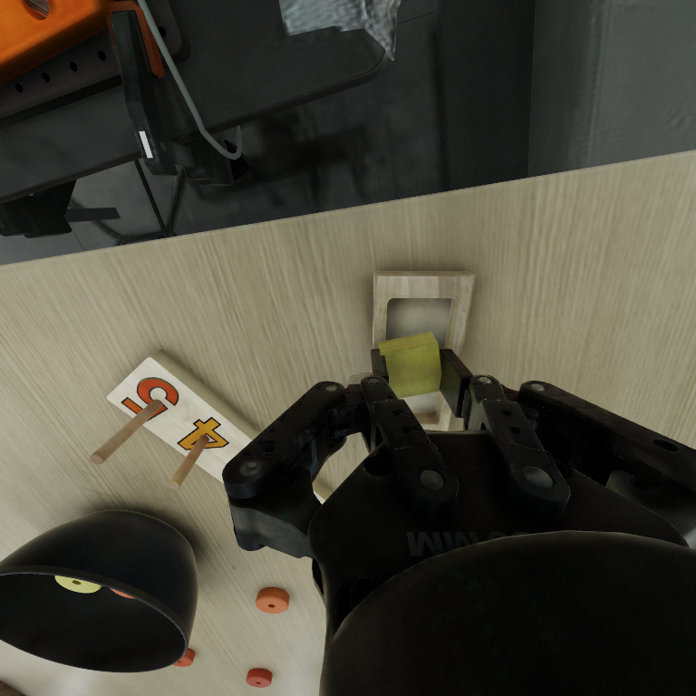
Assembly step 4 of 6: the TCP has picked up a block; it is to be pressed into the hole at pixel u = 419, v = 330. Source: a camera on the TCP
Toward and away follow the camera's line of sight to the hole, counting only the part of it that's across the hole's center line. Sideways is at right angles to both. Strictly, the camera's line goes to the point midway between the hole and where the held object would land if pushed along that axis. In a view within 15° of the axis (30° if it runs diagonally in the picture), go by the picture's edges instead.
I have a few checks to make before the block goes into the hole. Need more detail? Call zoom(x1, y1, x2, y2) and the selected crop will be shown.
zoom(350, 250, 530, 430)
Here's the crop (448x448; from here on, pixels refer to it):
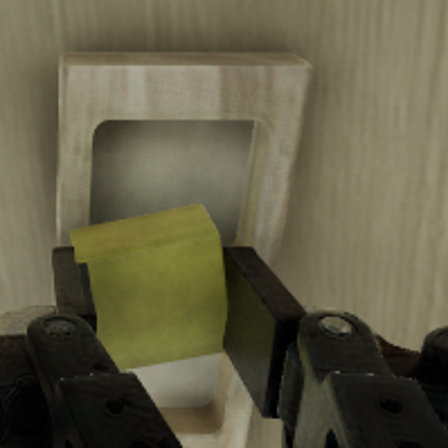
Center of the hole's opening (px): (173, 200)
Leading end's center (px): (144, 271)
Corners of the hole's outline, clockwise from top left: (93, 119), (272, 120), (247, 273), (84, 272)
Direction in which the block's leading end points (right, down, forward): [0.03, -0.44, 0.90]
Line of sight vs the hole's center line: 25 deg
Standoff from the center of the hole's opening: 3.0 mm
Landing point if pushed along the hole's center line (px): (142, 265)

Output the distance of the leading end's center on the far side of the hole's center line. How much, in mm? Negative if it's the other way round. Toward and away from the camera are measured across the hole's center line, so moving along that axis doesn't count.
13.3

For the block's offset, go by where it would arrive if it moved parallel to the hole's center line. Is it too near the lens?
No

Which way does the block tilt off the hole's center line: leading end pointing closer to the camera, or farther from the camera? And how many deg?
0 deg

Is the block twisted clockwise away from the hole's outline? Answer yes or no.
No

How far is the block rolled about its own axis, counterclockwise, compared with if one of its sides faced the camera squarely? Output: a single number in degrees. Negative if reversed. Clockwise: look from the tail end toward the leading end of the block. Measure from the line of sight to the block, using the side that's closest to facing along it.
-7

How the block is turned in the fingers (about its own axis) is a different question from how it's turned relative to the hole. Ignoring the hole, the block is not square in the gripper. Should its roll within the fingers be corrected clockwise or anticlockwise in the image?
Clockwise

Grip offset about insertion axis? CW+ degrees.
-13°
